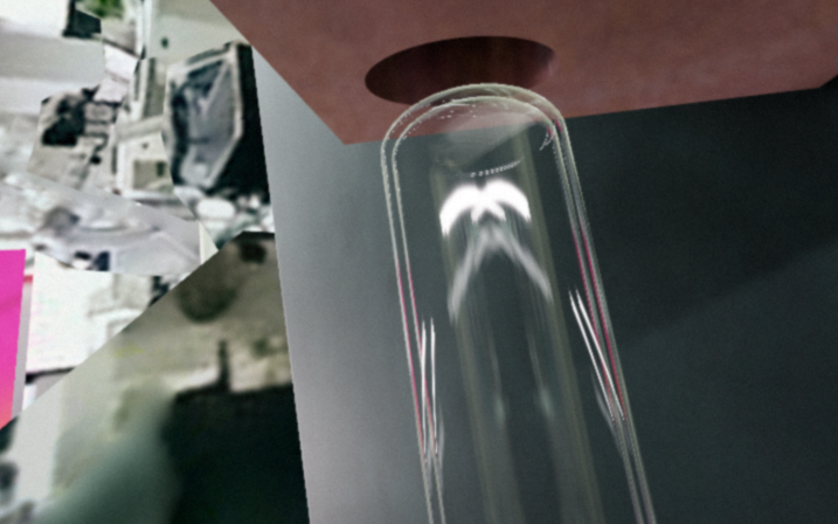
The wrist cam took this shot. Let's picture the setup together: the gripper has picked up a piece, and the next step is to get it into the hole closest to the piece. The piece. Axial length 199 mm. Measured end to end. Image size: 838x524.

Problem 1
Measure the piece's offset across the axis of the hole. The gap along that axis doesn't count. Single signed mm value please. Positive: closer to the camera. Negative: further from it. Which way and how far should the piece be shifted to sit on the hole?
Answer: 2
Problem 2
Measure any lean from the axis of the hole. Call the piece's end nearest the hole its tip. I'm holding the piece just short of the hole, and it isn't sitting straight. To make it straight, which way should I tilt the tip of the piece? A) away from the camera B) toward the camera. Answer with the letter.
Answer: B
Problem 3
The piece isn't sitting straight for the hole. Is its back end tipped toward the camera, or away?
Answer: Toward
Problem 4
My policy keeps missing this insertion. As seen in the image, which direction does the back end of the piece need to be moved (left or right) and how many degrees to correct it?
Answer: Left, 3.1 degrees
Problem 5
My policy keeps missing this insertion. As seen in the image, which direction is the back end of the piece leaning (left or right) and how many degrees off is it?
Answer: Right, 3.1 degrees
